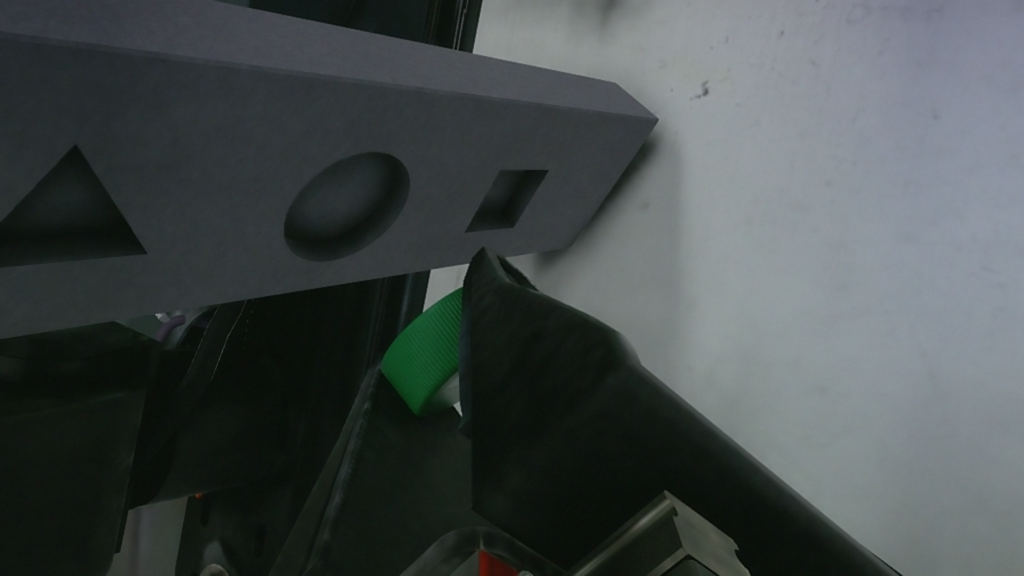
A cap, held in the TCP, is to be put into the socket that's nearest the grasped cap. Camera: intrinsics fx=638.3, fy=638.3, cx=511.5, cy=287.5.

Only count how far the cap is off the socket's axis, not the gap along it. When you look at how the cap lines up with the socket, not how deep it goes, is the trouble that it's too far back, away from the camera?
No
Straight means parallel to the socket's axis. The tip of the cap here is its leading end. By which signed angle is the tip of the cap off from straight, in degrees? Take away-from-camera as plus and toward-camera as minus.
-7.4°
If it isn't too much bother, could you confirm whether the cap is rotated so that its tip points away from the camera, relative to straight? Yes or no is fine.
No
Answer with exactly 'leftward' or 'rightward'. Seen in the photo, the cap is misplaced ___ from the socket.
leftward
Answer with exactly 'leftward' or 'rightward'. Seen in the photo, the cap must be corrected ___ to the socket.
rightward
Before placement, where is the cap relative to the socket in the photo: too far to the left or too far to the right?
It's too far to the left.
